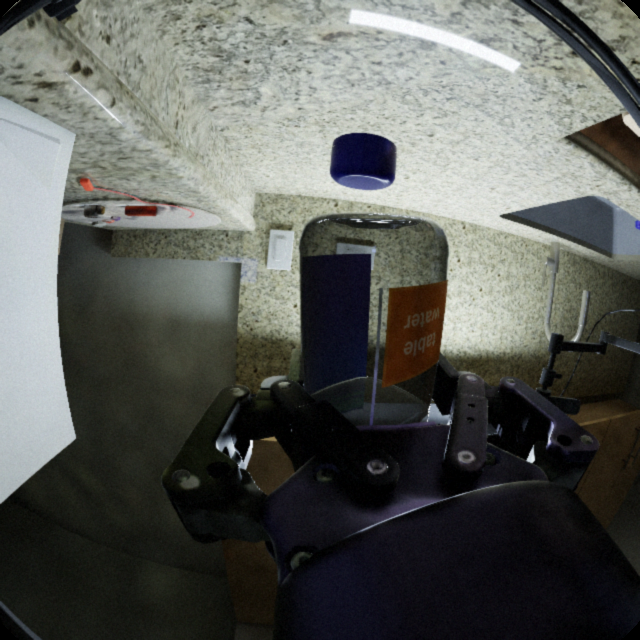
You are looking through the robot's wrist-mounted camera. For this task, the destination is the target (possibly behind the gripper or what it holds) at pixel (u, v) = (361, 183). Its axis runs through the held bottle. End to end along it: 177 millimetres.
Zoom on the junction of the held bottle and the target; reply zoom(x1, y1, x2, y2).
zoom(250, 110, 540, 400)
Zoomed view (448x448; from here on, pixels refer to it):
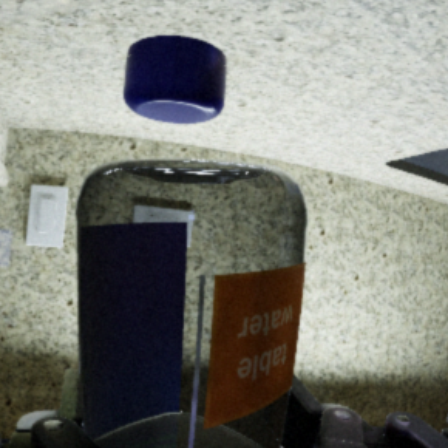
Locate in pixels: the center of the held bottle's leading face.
(193, 163)
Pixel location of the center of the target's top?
(172, 113)
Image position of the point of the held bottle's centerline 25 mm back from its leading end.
(191, 246)
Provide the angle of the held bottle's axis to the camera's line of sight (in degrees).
87
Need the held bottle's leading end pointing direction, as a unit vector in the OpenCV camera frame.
[0.00, -0.96, -0.29]
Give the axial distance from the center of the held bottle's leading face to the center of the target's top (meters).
0.015
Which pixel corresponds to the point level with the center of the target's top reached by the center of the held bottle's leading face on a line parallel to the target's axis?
(197, 115)
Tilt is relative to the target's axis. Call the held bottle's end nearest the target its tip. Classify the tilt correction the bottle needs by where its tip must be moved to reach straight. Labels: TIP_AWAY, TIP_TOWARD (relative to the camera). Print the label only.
TIP_AWAY
